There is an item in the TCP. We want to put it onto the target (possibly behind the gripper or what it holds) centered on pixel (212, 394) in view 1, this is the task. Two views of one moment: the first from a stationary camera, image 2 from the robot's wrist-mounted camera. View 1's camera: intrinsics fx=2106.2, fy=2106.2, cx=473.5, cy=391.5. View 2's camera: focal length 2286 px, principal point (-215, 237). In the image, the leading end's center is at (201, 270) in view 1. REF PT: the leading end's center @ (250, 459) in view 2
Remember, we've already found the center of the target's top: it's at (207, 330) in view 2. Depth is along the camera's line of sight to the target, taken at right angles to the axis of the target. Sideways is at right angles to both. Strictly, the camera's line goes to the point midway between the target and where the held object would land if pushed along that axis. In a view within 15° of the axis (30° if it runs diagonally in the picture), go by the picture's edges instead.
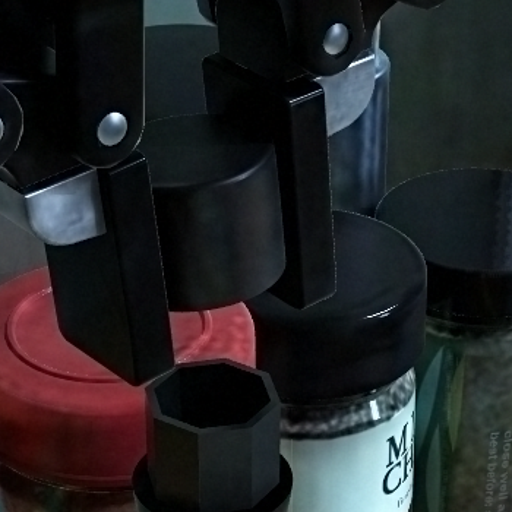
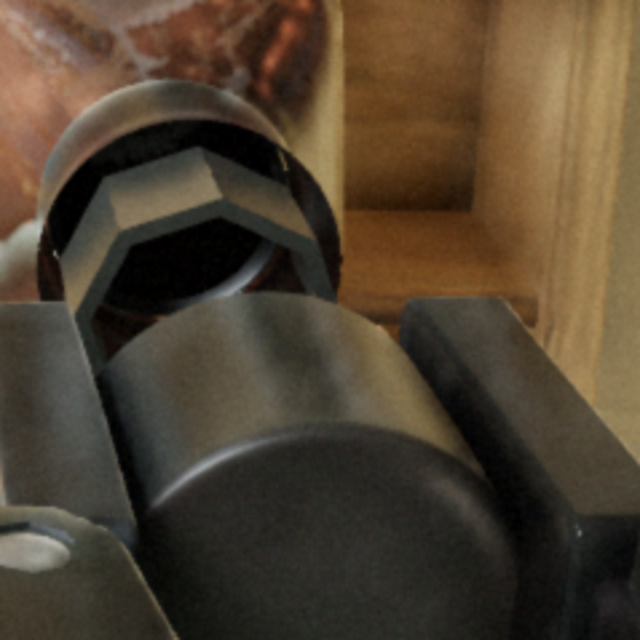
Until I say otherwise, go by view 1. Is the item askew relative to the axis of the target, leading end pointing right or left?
Right

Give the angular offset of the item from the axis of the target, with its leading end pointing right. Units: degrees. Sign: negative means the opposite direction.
7

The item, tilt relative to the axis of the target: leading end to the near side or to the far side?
Near side

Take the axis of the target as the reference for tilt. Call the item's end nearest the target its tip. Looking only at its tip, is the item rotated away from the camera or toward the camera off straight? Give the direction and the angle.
Toward the camera, 3°

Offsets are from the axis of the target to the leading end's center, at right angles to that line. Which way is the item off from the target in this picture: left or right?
left

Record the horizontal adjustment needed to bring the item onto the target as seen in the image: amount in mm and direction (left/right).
1 mm right

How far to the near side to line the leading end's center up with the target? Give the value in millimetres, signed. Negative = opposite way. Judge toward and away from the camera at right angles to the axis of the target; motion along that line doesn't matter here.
1

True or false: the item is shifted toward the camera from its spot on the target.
False
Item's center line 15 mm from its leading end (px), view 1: (187, 181)
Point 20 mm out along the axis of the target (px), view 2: (241, 424)
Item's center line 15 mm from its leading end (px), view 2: (296, 575)
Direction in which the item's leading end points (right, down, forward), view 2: [-0.01, -0.40, 0.92]
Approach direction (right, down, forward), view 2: [0.06, -0.29, 0.95]
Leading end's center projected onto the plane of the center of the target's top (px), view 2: (212, 351)
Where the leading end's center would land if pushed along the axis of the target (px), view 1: (203, 390)

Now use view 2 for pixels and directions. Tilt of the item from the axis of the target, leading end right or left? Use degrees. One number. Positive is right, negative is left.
-1

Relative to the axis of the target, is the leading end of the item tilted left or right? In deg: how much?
Left, 1°
